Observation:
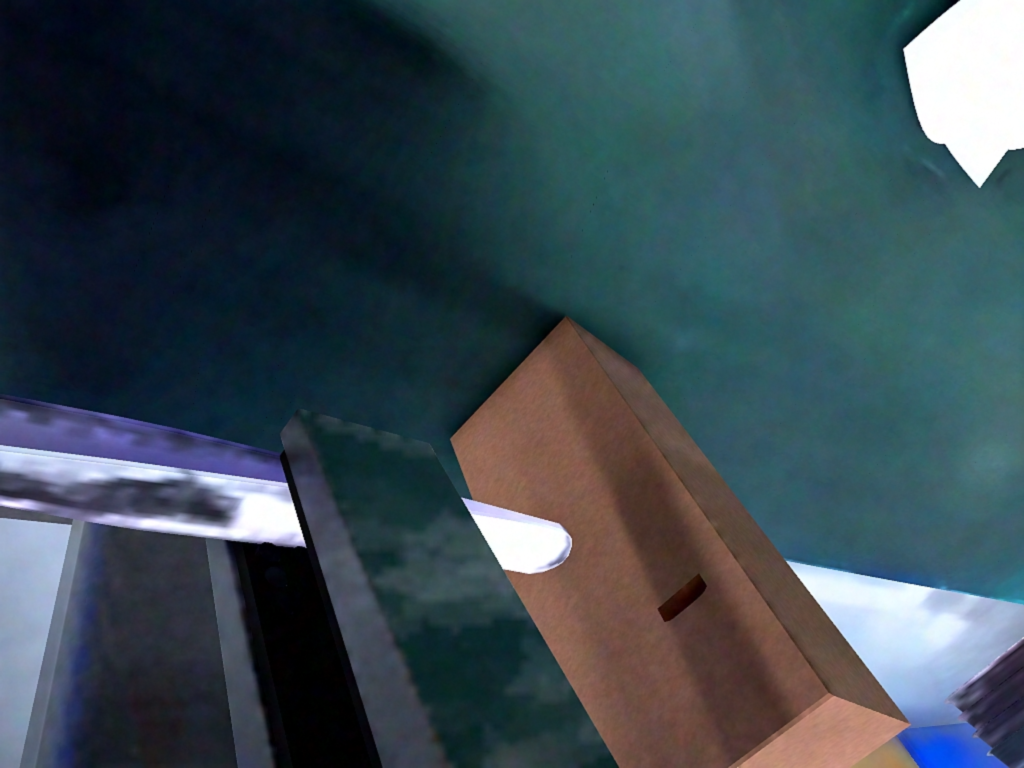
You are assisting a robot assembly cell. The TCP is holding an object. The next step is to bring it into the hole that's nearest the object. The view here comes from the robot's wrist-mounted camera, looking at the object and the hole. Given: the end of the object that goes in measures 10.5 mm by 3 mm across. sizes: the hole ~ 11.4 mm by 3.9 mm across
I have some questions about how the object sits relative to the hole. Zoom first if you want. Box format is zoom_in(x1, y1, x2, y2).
zoom_in(440, 440, 740, 740)
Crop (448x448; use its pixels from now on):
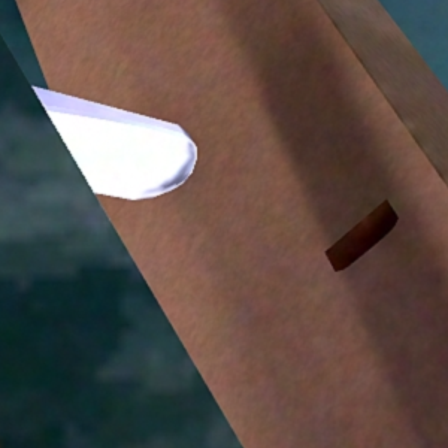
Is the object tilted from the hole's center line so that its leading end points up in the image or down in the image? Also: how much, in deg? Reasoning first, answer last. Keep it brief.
Leading end at (183, 169)
10 mm back along its center line: (122, 158)
If it were straight, that would be at (126, 145)
The difference has a component of 13.3 px down in the image
At about 9.06 px/mm, that's 13.3 / 9.06 = 1.5 mm
Its rear end leans asin(1.5 / 10) = 9° that way, so its leading end points up in the image
=> 9 degrees up
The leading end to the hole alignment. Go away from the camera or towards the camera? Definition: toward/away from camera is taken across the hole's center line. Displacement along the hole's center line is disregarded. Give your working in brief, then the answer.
Leading end at (183, 169), hole at (362, 237)
Gap along the axis ≈ 29.8 mm
Pushed straight in, it lands at (325, 230)
Its miss has a component of 37.4 px away from the camera
Scale that way ≈ 6.46 px/mm
Offset = 37.4 / 6.46 = 5.8 mm
=> towards
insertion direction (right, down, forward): [0.68, 0.41, 0.60]
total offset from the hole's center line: 5.9 mm
